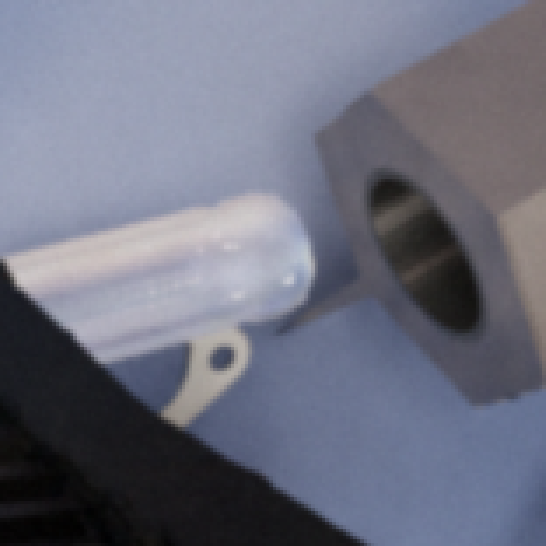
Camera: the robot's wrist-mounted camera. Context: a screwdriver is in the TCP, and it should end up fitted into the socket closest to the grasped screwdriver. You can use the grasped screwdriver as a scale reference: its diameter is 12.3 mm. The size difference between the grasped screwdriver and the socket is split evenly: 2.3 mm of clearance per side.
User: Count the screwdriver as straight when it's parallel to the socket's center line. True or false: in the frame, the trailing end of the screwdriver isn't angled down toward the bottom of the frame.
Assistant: True

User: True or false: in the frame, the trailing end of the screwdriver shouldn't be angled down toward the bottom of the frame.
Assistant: False

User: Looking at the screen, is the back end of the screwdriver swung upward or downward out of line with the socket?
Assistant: upward

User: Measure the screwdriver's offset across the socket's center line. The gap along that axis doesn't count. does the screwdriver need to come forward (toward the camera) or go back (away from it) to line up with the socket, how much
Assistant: forward, 3.8 mm

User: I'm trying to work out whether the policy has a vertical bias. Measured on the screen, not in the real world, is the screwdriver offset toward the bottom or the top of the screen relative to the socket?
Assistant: Top
